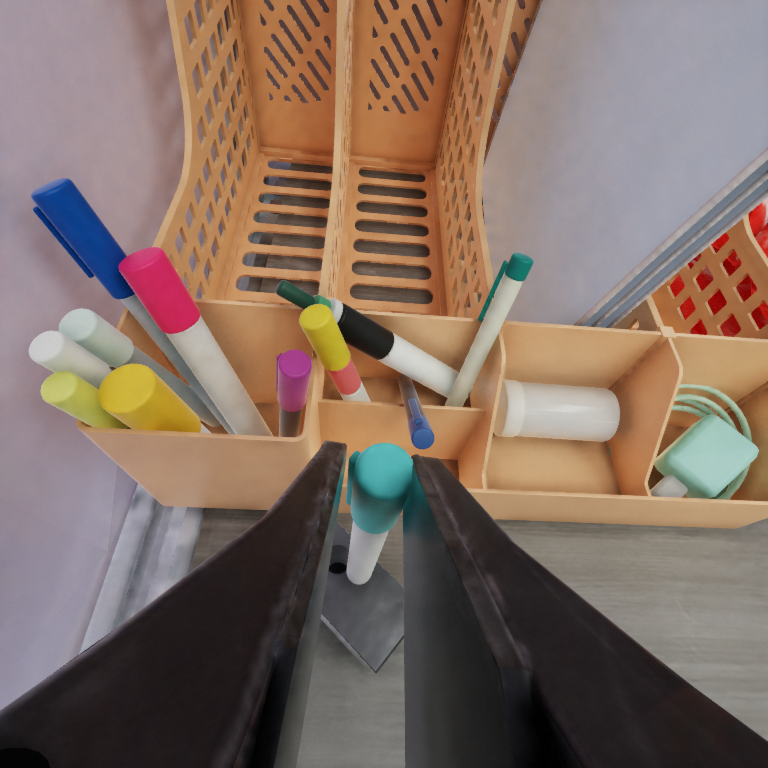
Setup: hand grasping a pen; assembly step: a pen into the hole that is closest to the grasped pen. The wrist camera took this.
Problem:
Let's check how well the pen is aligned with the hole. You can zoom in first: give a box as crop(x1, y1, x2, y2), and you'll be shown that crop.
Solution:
crop(310, 510, 420, 620)
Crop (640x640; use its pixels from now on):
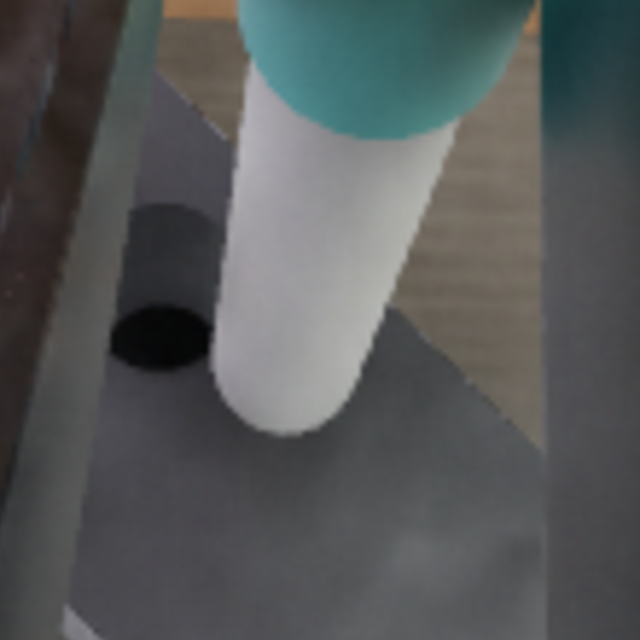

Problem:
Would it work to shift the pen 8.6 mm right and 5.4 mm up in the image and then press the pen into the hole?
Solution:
No. That move goes the wrong way. Shift the pen 8.6 mm left and 5.4 mm up in the image. Then slide it straight in.
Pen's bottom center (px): (285, 357)
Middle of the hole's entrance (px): (162, 285)
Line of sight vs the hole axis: 11 degrees
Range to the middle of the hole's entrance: 19.6 cm
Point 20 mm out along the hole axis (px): (163, 224)
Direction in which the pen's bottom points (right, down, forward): [-0.10, 0.54, 0.84]

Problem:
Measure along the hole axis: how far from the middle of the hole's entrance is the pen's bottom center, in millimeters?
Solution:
Hard to tell from nearly end-on: roughly 0 to 15 mm. A look from the side would help.
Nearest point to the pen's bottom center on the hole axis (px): (162, 271)
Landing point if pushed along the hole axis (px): (282, 369)
